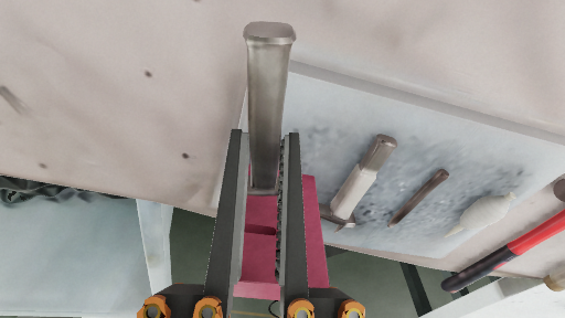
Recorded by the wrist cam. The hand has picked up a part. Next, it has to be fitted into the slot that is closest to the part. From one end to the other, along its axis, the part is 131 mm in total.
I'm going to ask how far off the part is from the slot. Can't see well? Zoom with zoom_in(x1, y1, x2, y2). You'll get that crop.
zoom_in(210, 90, 410, 290)
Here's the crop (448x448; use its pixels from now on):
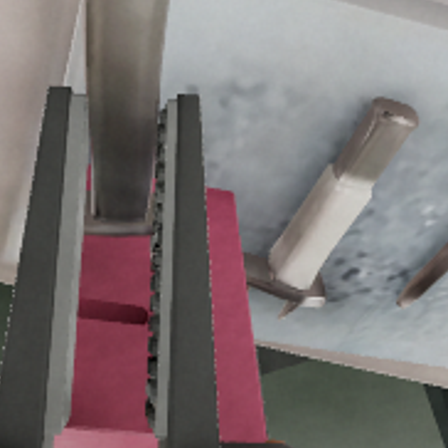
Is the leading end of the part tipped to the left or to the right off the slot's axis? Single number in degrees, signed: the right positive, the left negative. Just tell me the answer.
8.4
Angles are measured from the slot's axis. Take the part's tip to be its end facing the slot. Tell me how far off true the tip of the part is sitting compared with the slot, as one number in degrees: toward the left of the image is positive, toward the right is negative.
-8.4°
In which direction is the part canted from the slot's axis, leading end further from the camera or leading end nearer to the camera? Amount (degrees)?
further, 13.7°
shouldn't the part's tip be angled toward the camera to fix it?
yes
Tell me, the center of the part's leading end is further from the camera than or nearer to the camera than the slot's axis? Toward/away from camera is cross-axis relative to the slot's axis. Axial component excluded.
further
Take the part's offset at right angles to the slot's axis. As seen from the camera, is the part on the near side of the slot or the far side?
far
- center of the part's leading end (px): [114, 260]
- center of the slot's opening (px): [103, 311]
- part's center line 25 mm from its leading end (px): [115, 221]
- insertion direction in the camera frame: [-0.28, 0.70, 0.66]
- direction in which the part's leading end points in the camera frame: [-0.07, 0.58, 0.81]
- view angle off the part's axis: 25.7°
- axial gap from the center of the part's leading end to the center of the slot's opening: 14.9 mm
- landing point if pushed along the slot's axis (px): [104, 286]
